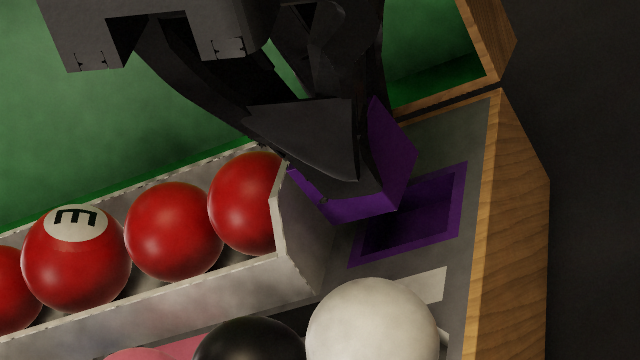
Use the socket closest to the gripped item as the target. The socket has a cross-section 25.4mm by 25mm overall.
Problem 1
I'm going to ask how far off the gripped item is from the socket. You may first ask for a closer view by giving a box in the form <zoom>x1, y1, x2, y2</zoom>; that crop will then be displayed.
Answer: <zoom>310, 110, 530, 330</zoom>
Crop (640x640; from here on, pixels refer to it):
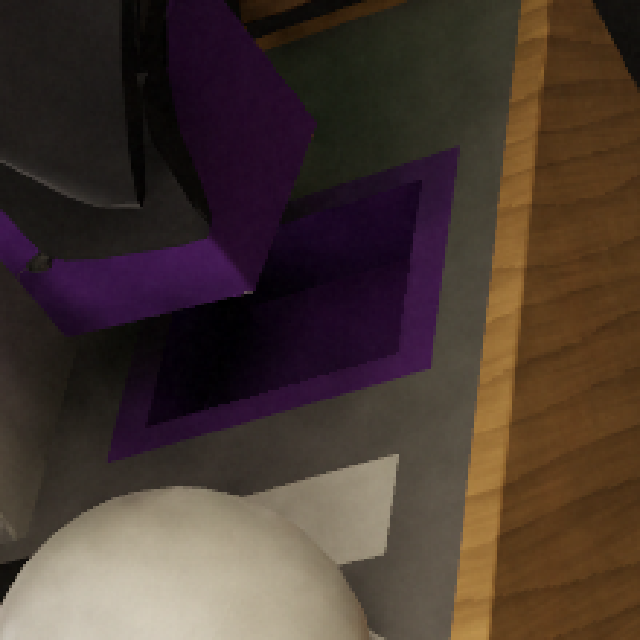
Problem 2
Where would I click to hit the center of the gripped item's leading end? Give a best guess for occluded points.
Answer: (193, 232)
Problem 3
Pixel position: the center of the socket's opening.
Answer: (286, 301)
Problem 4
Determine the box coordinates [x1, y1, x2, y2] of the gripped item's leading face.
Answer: [64, 123, 322, 342]
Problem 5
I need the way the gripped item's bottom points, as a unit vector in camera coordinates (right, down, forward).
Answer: [0.57, 0.68, 0.46]
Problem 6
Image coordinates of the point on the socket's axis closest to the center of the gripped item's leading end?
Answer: (246, 236)
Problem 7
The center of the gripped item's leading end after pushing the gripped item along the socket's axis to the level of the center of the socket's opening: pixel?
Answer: (233, 296)
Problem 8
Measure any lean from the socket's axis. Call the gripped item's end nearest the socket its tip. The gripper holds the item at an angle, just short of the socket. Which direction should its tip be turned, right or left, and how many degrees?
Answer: Left, 6 degrees
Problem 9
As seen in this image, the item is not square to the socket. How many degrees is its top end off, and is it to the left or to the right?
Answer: 6 degrees, to the left
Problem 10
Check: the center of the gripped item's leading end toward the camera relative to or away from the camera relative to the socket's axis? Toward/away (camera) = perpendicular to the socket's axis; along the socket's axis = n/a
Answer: Away
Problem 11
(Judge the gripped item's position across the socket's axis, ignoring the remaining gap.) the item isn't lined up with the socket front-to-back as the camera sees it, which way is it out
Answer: back, away from the camera
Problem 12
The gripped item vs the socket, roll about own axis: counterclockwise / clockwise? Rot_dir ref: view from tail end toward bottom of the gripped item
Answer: Clockwise
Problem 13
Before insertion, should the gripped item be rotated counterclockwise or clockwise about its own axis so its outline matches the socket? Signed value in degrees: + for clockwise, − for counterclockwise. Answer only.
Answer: -11
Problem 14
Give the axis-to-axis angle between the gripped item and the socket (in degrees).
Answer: 6°
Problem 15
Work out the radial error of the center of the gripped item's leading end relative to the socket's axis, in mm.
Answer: 7 mm
